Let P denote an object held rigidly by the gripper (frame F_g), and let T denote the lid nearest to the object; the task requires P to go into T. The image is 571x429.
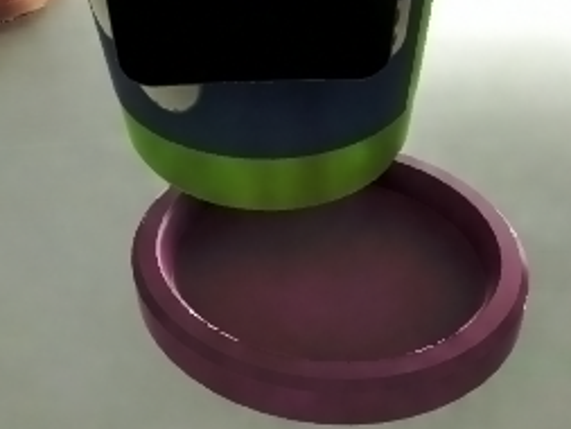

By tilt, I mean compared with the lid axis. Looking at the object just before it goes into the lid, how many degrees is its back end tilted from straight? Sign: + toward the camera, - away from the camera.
+6.0°

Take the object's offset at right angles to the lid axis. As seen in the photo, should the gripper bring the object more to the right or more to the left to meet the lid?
It should bring it more to the right.

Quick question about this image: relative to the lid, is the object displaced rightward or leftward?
It's displaced leftward.

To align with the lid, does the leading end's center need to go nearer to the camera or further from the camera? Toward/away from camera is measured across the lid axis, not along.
nearer

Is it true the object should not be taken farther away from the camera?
Yes

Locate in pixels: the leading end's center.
(266, 120)

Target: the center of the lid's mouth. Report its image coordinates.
(326, 237)

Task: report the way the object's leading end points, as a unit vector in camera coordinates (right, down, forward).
[0.03, 0.71, 0.70]

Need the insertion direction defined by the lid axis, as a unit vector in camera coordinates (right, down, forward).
[0.02, 0.78, 0.62]

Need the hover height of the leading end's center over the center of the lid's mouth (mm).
9.6 mm

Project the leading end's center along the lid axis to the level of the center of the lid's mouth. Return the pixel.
(267, 183)

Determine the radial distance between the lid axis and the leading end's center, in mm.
14.5 mm
